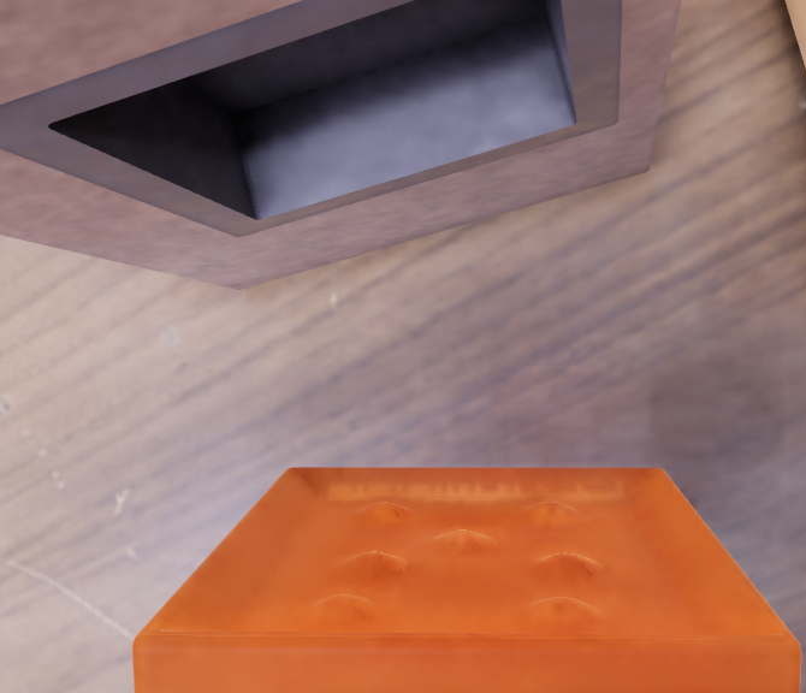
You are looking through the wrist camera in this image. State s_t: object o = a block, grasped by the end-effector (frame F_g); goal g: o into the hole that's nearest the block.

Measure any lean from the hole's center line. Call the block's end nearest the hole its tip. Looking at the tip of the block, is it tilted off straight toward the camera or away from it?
Toward
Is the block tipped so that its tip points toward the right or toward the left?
Its tip points toward the right.
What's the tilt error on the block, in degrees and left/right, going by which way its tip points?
13.1° right
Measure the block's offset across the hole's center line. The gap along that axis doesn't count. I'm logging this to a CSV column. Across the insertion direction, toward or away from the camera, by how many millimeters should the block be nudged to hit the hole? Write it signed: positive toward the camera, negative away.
-13.1
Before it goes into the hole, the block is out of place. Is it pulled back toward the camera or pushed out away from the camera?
Pulled back
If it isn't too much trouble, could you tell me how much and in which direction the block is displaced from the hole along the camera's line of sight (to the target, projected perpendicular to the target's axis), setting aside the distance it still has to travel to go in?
13.1 mm toward the camera
